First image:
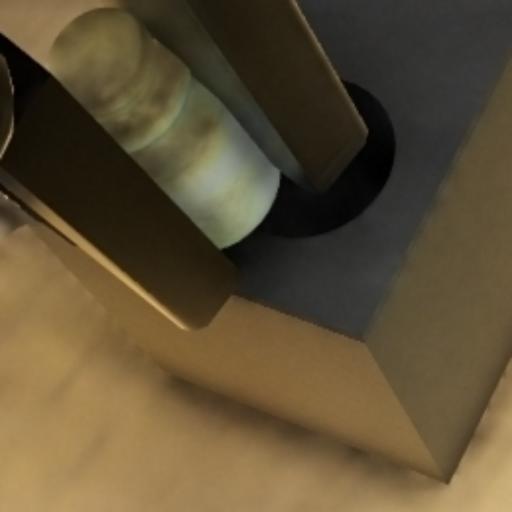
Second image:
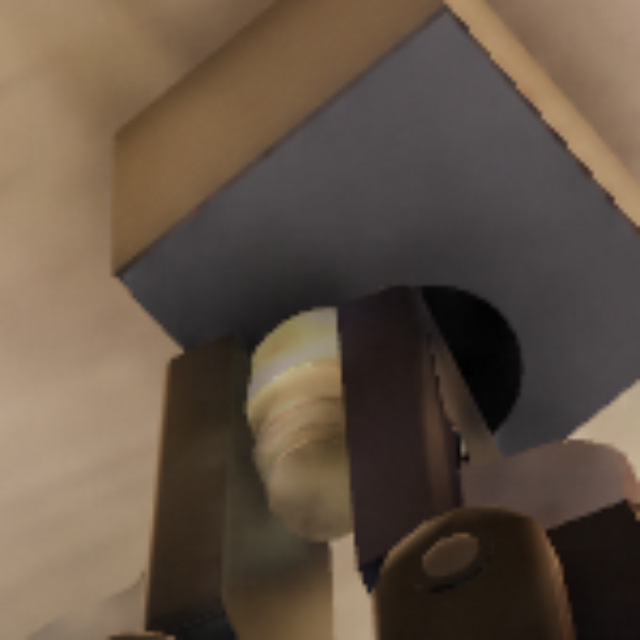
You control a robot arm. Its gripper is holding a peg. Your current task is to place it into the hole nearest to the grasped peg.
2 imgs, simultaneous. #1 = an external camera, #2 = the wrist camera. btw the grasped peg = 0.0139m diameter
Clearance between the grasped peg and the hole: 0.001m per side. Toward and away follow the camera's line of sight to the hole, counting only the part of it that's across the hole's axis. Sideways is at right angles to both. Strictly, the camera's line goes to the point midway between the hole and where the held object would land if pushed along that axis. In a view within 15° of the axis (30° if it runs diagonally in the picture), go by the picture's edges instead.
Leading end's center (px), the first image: (214, 186)
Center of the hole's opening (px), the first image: (307, 156)
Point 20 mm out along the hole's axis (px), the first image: (232, 15)
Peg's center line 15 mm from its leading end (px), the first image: (130, 95)
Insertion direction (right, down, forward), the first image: [0.22, 0.28, 0.93]
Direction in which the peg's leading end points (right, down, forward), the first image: [0.32, 0.25, 0.92]
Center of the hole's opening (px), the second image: (429, 374)
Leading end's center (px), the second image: (330, 379)
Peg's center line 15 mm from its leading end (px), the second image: (325, 458)
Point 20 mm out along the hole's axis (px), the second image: (460, 483)
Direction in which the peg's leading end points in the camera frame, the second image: [-0.03, -0.22, 0.97]
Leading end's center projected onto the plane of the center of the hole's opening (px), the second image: (329, 371)
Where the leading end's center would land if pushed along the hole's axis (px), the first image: (220, 195)

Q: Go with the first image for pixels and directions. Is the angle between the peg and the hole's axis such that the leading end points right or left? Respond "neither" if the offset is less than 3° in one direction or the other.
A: Right

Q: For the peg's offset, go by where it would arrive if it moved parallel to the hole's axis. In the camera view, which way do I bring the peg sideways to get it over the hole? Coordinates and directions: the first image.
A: To the right

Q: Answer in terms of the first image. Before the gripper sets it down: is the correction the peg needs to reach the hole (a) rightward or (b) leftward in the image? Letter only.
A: a

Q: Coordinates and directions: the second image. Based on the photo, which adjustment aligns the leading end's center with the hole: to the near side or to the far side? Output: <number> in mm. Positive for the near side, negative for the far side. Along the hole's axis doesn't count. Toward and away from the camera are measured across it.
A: -2

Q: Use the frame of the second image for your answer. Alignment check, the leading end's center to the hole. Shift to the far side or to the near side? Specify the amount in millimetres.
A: 2 mm to the far side
